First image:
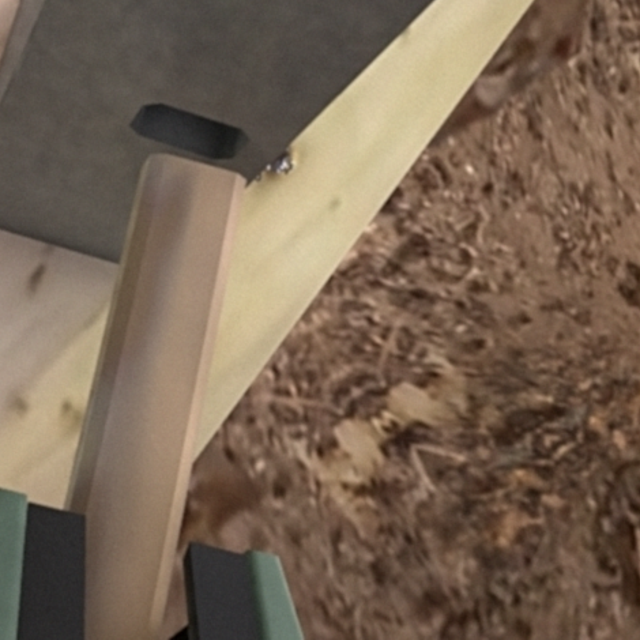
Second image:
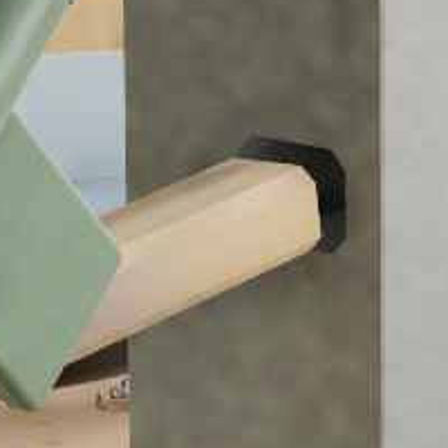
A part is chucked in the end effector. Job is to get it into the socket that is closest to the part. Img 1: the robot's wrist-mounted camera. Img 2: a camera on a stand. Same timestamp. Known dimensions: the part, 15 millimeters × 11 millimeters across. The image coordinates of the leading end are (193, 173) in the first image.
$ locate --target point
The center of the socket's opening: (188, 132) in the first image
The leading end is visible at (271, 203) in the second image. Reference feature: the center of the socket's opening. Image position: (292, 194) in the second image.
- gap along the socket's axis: 6.4 mm
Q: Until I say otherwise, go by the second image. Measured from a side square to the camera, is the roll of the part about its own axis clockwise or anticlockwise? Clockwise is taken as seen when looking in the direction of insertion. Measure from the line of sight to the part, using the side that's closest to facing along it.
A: clockwise
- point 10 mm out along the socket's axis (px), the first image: (175, 191)
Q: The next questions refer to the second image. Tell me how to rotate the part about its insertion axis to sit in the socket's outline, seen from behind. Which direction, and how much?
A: Clockwise, 3 degrees
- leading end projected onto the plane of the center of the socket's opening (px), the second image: (304, 193)
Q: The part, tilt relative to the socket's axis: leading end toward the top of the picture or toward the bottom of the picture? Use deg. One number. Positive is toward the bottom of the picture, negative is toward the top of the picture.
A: -5
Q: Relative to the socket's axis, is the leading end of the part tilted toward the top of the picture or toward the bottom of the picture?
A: up
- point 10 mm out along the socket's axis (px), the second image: (240, 209)
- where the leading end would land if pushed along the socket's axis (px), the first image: (201, 135)
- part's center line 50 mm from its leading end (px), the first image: (118, 526)
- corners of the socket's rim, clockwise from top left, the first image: (147, 98), (255, 133), (227, 163), (124, 131)
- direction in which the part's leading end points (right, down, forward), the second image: [0.63, -0.25, 0.74]
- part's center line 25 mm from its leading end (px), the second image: (143, 262)
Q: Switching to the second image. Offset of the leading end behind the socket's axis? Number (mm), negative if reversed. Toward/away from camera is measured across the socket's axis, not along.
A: -2.0
